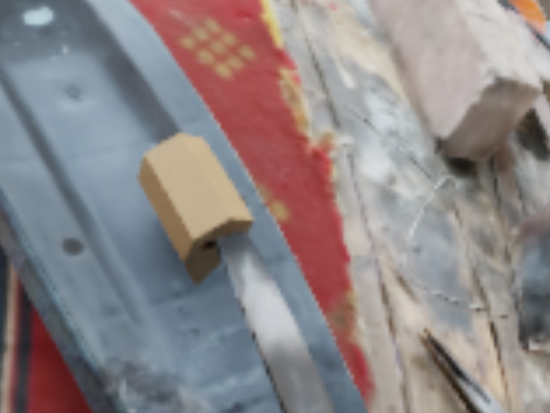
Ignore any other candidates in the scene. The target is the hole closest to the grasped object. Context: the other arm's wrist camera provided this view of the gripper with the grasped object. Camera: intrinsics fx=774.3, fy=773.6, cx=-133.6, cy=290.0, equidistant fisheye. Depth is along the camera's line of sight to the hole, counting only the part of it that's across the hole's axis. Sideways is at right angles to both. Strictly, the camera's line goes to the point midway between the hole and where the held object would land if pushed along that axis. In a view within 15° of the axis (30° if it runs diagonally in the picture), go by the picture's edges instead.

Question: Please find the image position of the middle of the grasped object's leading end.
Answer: (228, 234)

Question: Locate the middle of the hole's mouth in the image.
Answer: (219, 241)

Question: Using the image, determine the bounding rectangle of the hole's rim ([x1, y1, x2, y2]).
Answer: [196, 231, 241, 252]

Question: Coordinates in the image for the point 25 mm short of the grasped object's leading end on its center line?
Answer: (253, 286)

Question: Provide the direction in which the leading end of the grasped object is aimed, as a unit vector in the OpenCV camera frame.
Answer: [-0.26, -0.87, 0.41]

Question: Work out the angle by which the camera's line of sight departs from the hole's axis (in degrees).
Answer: 68

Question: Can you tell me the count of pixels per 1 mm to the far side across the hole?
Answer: 0.9

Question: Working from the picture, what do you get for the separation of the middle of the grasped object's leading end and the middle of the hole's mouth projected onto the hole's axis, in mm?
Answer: 0.6

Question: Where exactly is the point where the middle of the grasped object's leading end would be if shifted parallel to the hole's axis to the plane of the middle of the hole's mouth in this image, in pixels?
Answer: (228, 233)

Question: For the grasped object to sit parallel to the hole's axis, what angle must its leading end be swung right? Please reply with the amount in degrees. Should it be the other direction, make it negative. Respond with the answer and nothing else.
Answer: -3

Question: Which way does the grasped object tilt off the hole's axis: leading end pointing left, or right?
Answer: Right

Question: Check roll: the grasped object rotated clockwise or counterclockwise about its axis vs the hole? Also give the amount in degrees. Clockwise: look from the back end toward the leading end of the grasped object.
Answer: Unclear from this view: probably between 6° clockwise and 32° counterclockwise. I'd look again from closer, or from another side.

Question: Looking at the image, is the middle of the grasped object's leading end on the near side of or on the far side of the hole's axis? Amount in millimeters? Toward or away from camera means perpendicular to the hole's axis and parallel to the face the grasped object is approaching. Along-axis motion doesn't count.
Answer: Hard to tell from this view: probably between 15.0 mm to the near side and 2.0 mm to the far side. A closer look or another angle would help.
